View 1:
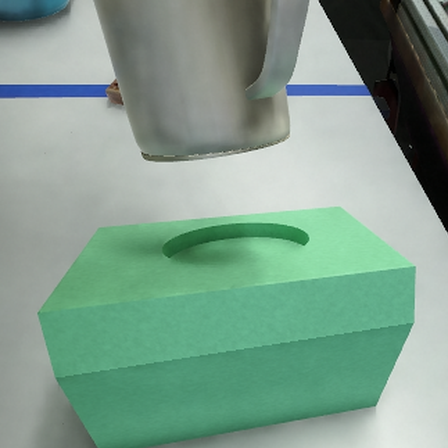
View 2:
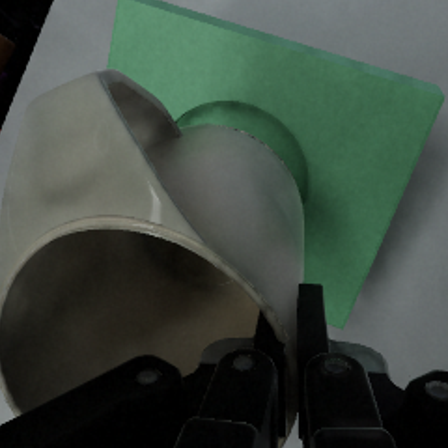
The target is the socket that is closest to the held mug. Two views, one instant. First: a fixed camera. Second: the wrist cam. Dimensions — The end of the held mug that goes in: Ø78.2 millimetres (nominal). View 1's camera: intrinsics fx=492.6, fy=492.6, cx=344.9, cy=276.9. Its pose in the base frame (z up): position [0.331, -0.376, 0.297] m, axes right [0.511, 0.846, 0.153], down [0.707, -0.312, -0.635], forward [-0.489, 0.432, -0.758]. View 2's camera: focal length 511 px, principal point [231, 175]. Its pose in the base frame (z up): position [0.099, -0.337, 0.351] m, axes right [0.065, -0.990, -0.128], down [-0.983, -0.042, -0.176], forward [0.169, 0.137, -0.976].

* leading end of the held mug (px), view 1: [218, 145]
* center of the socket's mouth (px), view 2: [230, 177]
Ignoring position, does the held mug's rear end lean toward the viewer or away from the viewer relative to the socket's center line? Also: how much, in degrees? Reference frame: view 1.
toward, 2°
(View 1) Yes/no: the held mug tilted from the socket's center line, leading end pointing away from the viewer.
yes
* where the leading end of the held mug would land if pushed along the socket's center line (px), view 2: [242, 168]
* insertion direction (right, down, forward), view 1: [0.03, 0.93, 0.36]
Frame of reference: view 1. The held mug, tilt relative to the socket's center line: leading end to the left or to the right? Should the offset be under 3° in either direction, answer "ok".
right
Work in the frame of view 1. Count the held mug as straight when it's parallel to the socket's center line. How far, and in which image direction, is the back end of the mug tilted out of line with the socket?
6° to the left
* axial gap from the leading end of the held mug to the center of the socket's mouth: 54.7 mm
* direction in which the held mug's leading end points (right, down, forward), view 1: [0.11, 0.90, 0.42]
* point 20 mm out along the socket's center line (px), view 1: [233, 206]
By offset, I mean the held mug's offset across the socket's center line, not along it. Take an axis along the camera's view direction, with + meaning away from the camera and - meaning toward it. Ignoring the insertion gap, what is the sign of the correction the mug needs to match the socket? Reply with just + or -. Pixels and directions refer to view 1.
+
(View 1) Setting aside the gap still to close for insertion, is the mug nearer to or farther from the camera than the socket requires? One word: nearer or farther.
nearer
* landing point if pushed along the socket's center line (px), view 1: [229, 245]
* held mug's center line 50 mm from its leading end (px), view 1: [195, 40]
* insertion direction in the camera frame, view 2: [0.26, -0.33, 0.91]
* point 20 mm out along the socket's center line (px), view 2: [220, 191]
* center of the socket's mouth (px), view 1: [237, 240]
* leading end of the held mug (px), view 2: [212, 209]
